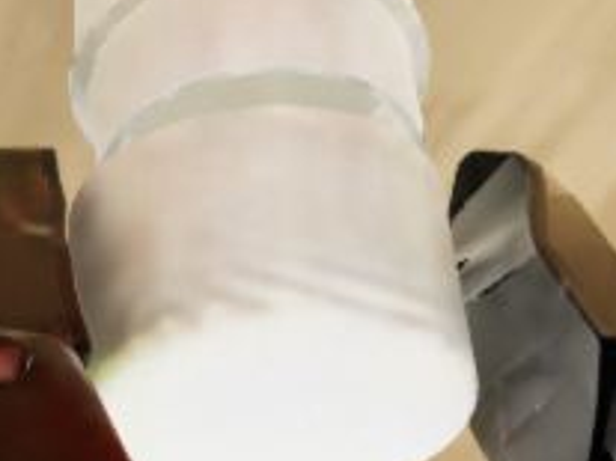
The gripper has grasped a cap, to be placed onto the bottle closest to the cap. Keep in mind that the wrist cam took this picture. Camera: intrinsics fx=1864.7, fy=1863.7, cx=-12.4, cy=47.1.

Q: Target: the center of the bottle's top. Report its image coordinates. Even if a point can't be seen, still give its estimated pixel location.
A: (261, 182)
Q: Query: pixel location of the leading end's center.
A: (253, 218)
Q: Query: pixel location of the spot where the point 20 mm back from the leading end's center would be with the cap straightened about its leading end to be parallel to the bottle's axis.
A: (275, 409)
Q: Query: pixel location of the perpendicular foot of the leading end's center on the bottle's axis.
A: (265, 214)
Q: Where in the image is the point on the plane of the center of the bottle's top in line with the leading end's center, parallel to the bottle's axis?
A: (249, 186)
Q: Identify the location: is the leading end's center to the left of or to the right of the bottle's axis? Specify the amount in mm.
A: Left, 1.1 mm
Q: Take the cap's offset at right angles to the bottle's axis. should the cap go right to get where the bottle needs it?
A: yes
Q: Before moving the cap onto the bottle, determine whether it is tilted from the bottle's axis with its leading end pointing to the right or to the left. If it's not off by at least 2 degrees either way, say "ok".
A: ok
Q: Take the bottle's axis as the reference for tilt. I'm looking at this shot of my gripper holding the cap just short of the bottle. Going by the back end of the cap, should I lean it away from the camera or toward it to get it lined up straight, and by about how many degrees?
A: Toward the camera, 6°
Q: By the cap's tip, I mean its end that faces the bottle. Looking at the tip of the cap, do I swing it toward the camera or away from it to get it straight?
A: Away
